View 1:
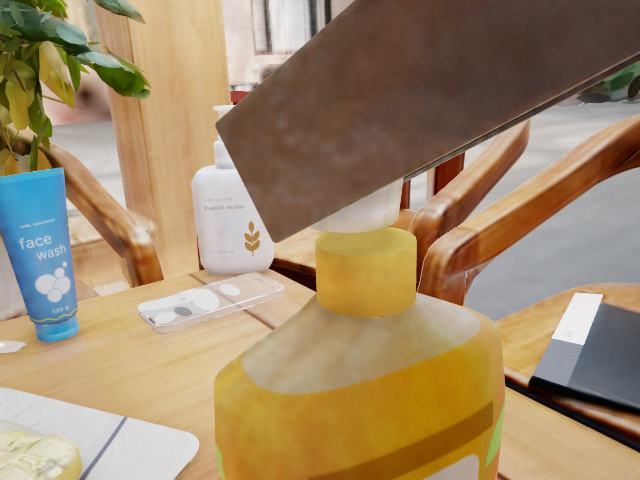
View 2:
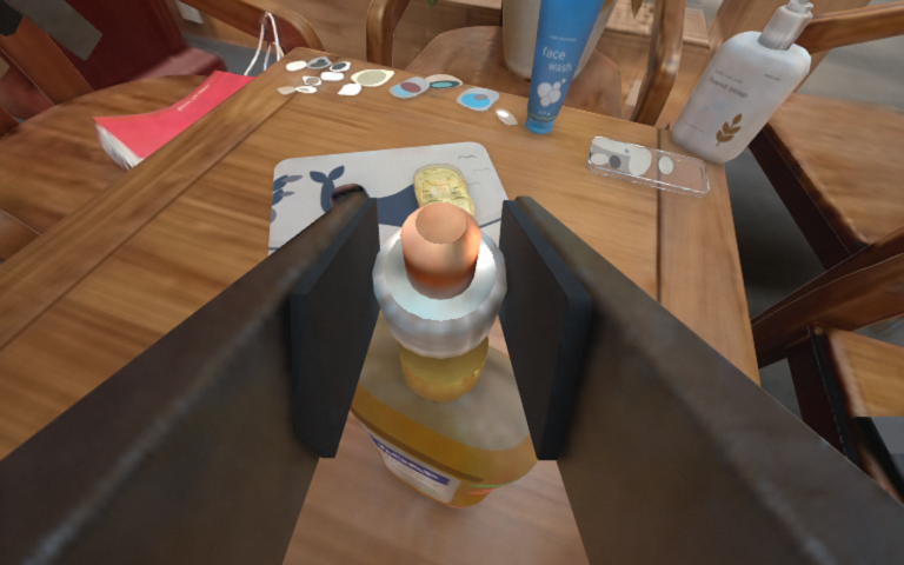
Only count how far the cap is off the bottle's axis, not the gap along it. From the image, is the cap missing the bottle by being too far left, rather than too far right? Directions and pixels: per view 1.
Yes
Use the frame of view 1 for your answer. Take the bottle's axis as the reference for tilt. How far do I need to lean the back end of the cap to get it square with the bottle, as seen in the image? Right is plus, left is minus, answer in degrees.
-6°
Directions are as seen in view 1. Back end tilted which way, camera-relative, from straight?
Toward the camera.
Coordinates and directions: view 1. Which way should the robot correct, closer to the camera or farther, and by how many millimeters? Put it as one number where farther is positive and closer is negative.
-3.1 mm
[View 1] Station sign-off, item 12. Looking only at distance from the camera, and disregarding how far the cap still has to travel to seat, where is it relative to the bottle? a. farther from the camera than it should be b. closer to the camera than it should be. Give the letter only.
a
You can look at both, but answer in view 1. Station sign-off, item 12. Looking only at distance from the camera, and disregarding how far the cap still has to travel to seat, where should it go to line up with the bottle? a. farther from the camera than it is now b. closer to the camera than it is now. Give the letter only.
b
